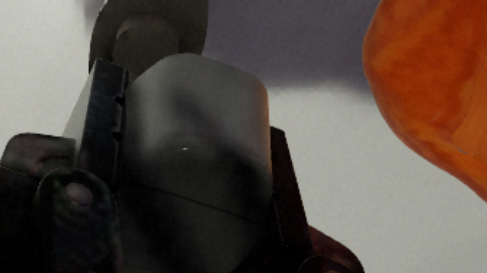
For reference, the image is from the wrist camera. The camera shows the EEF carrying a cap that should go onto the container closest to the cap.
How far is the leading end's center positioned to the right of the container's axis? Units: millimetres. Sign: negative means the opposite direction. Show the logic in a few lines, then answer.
Leading end at x=177, y=143, container at x=145, y=56
Gap along the axis ≈ 49.4 mm
Pushed straight on, it lands at x=178, y=61
Its miss has a component of 33.0 px to the right
Scale that way ≈ 3.7 px/mm
Offset = 33.0 / 3.7 = 8.9 mm
=> 8.9
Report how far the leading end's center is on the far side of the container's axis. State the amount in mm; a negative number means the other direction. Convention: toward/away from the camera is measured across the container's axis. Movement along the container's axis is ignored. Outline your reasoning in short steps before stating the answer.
Leading end at x=177, y=143, container at x=145, y=56
Gap along the axis ≈ 49.4 mm
Pushed straight on, it lands at x=178, y=61
Its miss has a component of 2.4 px further from the camera
Scale that way ≈ 3.48 px/mm
Offset = 2.4 / 3.48 = 0.7 mm
=> 0.7
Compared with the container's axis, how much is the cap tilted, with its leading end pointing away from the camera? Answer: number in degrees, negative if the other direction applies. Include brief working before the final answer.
If it were straight, the cap would be seen about 27° from end-on
It's seen about 45° from end-on
Its back end leans 45 - 27 = 18° further from the camera, so its leading end points nearer to the camera
=> -18
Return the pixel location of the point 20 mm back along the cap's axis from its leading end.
x=172, y=223
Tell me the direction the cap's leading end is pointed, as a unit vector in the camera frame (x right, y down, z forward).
[0.07, -0.60, 0.80]
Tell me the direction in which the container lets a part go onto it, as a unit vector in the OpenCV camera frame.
[0.04, -0.31, 0.95]
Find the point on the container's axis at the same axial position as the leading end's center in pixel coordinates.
x=133, y=136
